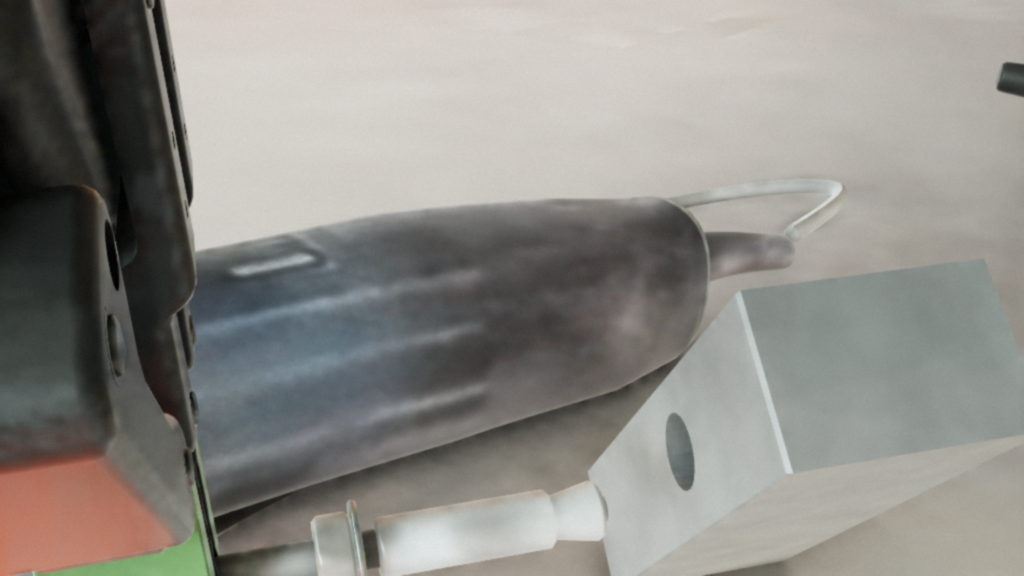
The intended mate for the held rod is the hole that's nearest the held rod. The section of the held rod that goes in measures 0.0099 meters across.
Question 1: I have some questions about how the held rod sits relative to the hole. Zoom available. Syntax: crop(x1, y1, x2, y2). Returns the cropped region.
crop(300, 76, 800, 576)
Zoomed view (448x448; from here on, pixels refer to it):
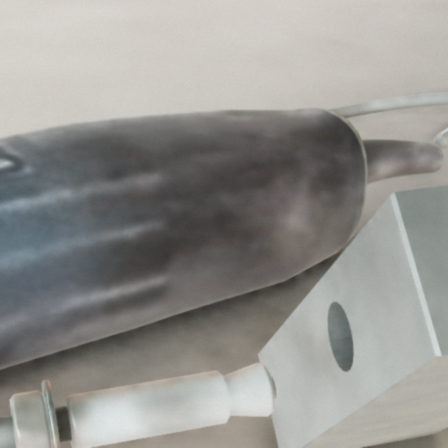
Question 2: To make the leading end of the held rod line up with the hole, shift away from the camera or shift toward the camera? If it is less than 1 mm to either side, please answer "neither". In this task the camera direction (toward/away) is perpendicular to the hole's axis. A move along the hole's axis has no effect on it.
Away
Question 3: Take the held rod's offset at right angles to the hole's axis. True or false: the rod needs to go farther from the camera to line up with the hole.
True
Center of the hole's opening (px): [340, 336]
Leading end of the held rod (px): [272, 387]
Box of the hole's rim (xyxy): [327, 301, 353, 372]
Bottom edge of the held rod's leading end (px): [277, 413]
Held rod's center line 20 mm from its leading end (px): [167, 406]
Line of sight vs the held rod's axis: 75°
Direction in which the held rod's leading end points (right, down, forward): [0.97, -0.13, 0.21]
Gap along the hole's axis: 16.3 mm
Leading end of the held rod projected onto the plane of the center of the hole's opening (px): [355, 373]
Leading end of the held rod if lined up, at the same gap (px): [259, 349]
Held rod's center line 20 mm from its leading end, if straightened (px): [167, 405]
